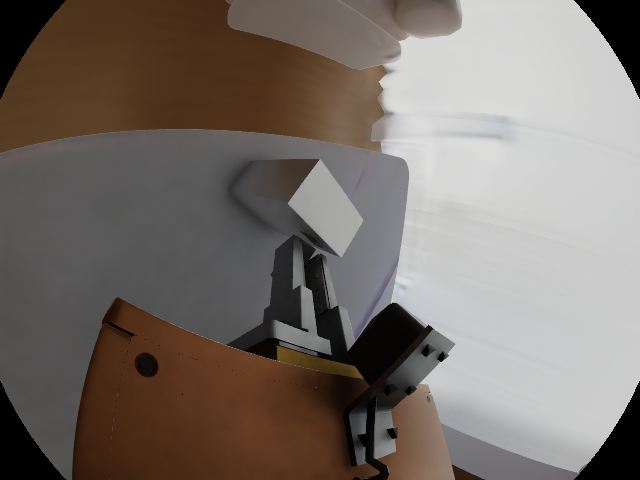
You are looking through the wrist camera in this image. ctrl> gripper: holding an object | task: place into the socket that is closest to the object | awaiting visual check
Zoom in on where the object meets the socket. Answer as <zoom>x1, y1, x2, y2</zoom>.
<zoom>260, 190, 360, 290</zoom>
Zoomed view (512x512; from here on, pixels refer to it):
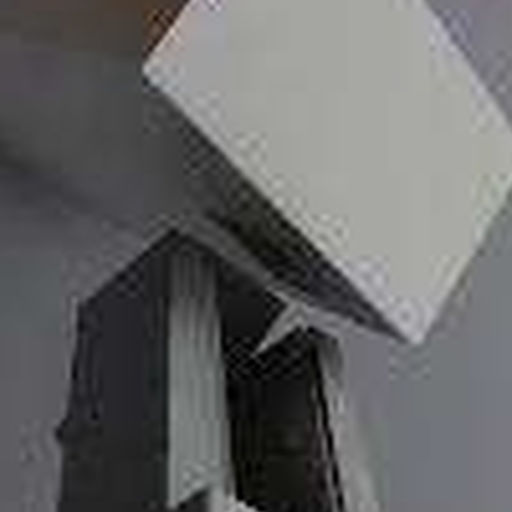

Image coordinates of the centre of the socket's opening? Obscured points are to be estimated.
(270,256)

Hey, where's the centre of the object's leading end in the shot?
(242,271)

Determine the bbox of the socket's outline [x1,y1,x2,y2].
[203, 209, 326, 297]

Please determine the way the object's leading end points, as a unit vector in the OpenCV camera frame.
[0.56, -0.83, 0.06]

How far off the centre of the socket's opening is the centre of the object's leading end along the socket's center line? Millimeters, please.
4 mm

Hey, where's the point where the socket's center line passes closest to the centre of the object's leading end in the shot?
(253,282)

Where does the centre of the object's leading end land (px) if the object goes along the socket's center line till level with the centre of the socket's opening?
(259,246)

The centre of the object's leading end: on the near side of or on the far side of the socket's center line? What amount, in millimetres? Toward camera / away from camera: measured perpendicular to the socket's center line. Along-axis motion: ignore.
Unclear from this view: somewhere between 12 mm to the near side and 1 mm to the far side. I'd look again from closer, or from another side.

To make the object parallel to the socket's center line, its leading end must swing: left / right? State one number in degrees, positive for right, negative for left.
-1

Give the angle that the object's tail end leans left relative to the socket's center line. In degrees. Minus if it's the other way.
1

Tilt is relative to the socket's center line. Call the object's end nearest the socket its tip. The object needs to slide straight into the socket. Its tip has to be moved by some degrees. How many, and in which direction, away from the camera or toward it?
9 degrees, away from the camera.

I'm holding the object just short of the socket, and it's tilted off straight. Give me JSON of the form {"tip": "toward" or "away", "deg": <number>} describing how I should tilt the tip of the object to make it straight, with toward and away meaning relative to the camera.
{"tip": "away", "deg": 9}

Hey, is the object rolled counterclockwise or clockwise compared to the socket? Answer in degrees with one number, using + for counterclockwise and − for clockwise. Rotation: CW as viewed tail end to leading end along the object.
9
